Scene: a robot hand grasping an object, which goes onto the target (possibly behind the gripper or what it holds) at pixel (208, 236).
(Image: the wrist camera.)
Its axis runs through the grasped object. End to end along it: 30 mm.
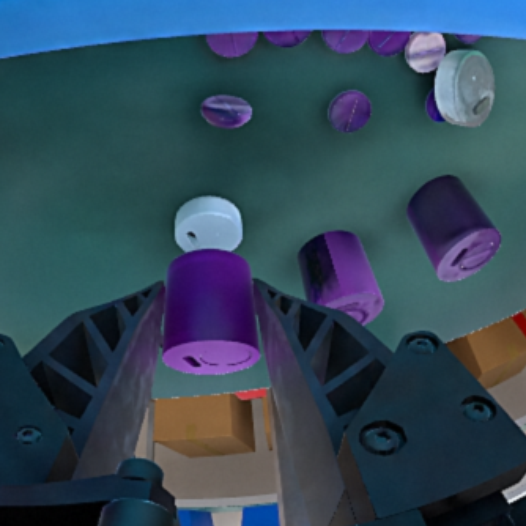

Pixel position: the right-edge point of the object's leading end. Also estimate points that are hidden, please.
(251, 272)

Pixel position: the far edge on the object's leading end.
(209, 295)

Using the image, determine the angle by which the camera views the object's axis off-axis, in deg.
56

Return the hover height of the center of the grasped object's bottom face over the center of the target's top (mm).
11.8

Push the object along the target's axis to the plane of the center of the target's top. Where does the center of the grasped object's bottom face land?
(208, 246)

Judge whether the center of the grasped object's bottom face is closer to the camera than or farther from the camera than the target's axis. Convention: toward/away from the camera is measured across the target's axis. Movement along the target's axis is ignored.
farther

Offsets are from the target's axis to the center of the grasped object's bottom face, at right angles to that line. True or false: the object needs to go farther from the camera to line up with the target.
False

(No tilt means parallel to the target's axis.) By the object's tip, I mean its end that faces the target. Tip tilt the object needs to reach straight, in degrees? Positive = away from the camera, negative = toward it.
+4°

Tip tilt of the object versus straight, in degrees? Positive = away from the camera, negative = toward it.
-4°

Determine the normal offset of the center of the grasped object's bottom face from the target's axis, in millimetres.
5.2
